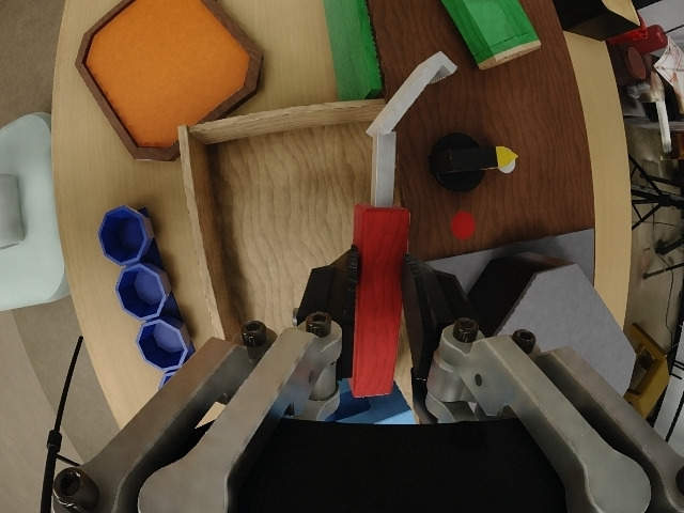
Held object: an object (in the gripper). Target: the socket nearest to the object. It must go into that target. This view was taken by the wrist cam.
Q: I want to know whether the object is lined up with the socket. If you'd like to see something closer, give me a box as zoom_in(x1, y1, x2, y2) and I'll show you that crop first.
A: zoom_in(220, 190, 480, 450)
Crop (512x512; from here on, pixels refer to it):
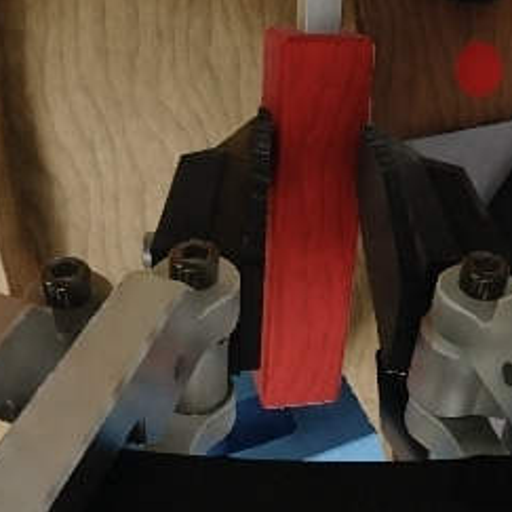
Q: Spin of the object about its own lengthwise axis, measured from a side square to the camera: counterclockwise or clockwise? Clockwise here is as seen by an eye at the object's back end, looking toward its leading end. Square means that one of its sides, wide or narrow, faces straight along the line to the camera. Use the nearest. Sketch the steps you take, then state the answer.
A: Across its leading end, its midline runs from (255, 388) to (329, 381)
Square to the camera, that would run from (254, 382) to (331, 388)
So it's rolled about 16° counterclockwise
=> counterclockwise
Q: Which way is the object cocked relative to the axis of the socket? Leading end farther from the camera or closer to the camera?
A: farther
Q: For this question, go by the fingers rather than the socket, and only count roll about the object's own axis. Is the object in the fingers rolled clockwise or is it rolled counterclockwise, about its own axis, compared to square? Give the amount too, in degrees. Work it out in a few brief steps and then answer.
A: Across its leading end, its midline runs from (255, 388) to (329, 381)
Square in the fingers, that would run from (254, 383) to (330, 386)
So it's rolled about 12° counterclockwise
=> counterclockwise, 12°
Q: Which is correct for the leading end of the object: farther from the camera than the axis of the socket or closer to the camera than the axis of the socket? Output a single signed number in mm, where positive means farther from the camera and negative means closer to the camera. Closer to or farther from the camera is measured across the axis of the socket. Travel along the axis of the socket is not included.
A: -5.5
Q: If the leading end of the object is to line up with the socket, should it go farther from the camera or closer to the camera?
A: farther
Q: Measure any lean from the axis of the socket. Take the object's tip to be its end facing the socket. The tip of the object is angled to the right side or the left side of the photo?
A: It is angled to the left side.
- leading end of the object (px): (292, 385)
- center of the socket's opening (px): (250, 421)
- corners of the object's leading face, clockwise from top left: (248, 366), (319, 360), (340, 404), (262, 413)
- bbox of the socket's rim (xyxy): [205, 386, 299, 459]
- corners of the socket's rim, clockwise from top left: (205, 411), (282, 386), (299, 431), (214, 459)
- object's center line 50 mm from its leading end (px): (308, 189)
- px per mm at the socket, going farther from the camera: 2.3
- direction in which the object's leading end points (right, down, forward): [-0.03, 0.96, 0.27]
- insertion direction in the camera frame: [0.30, 0.93, 0.19]
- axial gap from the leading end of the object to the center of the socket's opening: 9.7 mm
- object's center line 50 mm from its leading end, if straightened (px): (227, 194)
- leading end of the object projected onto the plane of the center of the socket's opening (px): (303, 415)
